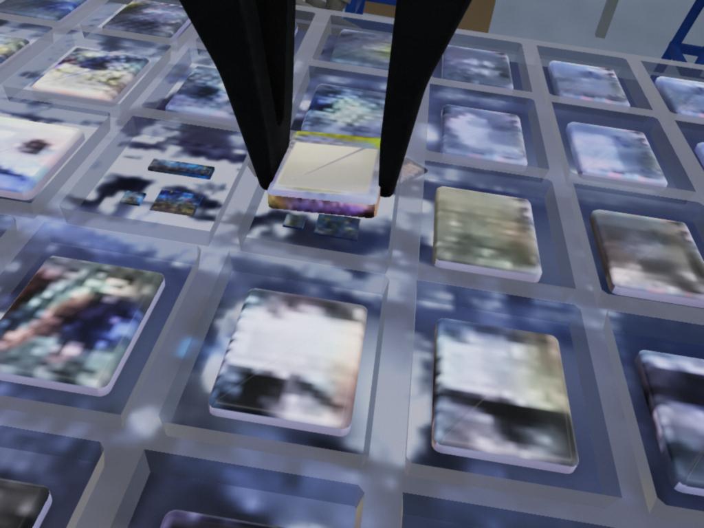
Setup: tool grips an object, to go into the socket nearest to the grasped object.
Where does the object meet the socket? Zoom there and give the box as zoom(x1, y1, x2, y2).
zoom(120, 60, 460, 400)
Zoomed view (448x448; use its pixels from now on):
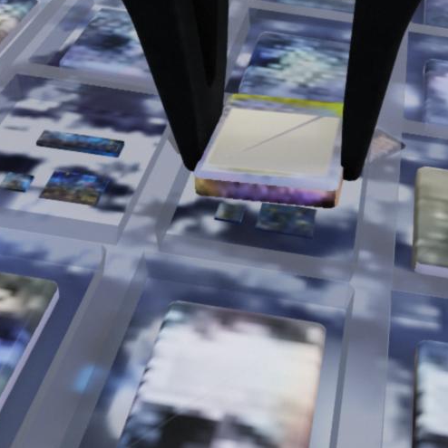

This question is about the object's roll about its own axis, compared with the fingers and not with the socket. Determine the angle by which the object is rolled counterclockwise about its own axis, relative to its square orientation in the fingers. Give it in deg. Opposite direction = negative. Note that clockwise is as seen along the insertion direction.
0.2

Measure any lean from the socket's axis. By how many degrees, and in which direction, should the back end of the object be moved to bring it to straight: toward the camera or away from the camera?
2.0°, toward the camera

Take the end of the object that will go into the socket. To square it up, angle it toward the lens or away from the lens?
Away from the lens

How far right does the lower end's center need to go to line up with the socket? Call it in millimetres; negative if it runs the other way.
-0.6

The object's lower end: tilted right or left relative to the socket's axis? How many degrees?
right, 4.5 degrees

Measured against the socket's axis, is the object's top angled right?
no

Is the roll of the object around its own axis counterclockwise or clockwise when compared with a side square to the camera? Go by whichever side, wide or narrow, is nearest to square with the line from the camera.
clockwise

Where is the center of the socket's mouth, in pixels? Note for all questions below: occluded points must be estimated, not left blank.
[274, 174]

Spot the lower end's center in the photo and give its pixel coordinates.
[279, 159]

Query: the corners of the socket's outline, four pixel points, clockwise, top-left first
[207, 102], [373, 128], [358, 263], [151, 231]

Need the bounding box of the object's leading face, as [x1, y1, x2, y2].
[192, 114, 354, 212]

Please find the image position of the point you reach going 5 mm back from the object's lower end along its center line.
[279, 136]

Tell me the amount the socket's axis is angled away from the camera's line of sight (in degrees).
55.8 degrees

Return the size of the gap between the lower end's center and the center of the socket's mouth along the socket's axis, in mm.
3.2 mm

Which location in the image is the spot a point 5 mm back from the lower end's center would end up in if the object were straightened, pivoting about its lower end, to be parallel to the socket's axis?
[281, 137]

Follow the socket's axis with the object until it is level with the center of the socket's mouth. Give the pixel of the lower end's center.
[277, 173]

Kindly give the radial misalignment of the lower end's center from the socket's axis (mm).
0.8 mm
